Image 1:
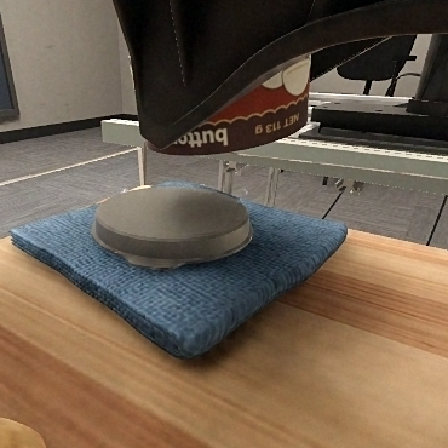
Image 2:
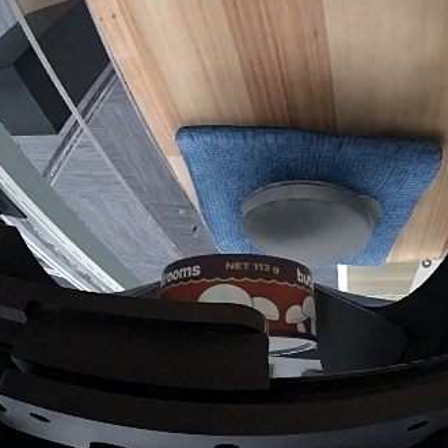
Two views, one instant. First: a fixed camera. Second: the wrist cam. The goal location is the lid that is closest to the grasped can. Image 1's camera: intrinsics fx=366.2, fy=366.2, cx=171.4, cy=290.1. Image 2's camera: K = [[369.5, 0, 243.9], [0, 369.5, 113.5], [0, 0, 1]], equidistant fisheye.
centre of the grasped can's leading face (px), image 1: (223, 127)
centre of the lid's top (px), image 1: (172, 208)
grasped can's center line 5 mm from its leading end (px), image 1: (222, 114)
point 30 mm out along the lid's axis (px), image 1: (173, 128)
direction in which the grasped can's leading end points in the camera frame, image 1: [0.16, 0.79, 0.60]
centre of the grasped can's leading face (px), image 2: (237, 281)
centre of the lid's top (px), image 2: (305, 236)
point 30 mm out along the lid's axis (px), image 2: (298, 295)
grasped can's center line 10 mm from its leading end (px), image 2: (236, 302)
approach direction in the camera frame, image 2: [0.18, -0.67, 0.72]
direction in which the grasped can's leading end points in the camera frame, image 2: [0.00, -0.72, 0.70]
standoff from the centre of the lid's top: 27.8 mm
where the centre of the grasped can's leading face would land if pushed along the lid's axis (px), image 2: (248, 228)
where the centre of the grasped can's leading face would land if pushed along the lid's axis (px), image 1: (217, 194)
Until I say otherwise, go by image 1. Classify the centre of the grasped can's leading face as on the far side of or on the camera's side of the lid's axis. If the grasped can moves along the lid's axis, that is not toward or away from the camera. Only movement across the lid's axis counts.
far side
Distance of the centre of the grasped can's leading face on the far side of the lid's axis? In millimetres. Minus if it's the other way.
19.6
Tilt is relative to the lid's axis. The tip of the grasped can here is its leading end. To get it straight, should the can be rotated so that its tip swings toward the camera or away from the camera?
Toward the camera
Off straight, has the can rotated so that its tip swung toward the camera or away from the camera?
Away from the camera
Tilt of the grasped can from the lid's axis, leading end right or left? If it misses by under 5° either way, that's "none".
right
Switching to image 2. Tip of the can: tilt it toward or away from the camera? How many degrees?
Away, 3°
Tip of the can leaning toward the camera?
Yes
